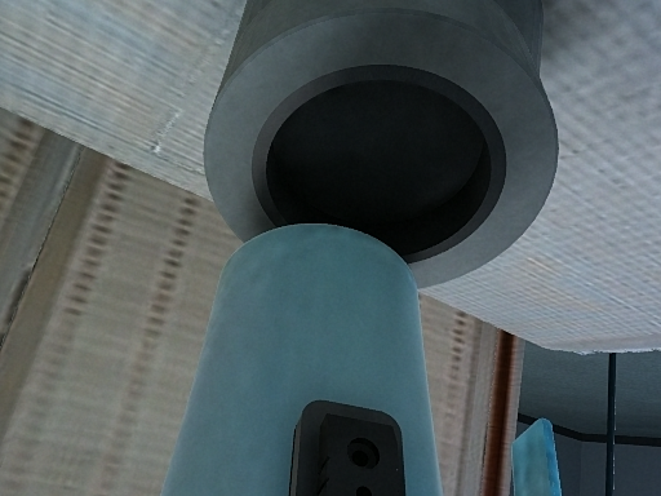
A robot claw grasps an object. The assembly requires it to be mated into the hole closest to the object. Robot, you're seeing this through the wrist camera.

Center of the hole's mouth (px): [377, 180]
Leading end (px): [318, 291]
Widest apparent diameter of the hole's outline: 225 px
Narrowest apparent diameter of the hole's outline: 178 px
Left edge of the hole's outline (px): [266, 176]
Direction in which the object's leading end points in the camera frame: [0.04, -0.70, 0.72]
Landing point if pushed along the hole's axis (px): [321, 248]
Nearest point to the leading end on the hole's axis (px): [377, 224]
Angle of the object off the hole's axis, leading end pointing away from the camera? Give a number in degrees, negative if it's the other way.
+1
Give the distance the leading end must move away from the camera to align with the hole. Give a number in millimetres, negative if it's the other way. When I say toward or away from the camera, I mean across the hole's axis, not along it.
-33.1
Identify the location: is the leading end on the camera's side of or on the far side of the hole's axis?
Far side
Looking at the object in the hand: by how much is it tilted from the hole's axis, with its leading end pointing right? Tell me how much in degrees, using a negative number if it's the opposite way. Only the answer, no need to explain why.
-1
